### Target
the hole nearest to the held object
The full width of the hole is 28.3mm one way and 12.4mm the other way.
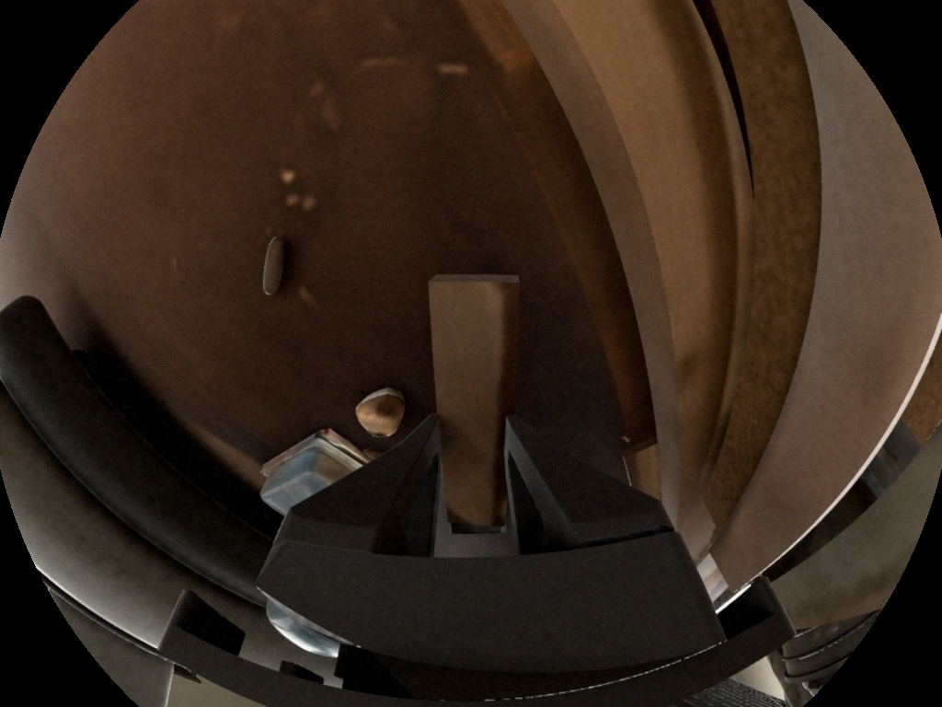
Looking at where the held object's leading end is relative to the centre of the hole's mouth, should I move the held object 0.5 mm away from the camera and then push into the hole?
Not yet. Swing the held object's tail end 10° towards the camera, pivoting on its leading end. Twist it 8° counterclockwise, as seen from its tail end. Then make that move, and push it straight in.
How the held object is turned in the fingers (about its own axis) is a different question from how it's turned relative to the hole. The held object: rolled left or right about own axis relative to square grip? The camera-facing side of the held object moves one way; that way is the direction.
Left
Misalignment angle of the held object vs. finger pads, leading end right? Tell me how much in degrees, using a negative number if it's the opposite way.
0
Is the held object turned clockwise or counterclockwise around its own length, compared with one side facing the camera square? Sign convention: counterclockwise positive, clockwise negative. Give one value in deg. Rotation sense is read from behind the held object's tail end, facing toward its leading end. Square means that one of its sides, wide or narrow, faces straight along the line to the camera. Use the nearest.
-6
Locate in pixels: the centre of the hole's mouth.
[477, 522]
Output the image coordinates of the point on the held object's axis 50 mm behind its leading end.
[476, 437]
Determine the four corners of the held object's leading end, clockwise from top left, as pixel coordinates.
[451, 504], [505, 508], [505, 526], [447, 522]
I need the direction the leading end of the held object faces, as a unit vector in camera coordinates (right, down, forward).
[0.02, 0.91, 0.41]
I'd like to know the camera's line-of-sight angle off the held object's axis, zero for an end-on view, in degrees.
38°
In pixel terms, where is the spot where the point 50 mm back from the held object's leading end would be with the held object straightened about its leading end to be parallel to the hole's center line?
[480, 453]
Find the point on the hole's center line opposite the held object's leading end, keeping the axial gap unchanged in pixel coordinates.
[478, 514]
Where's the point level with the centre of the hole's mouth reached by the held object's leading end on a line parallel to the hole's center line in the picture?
[477, 523]
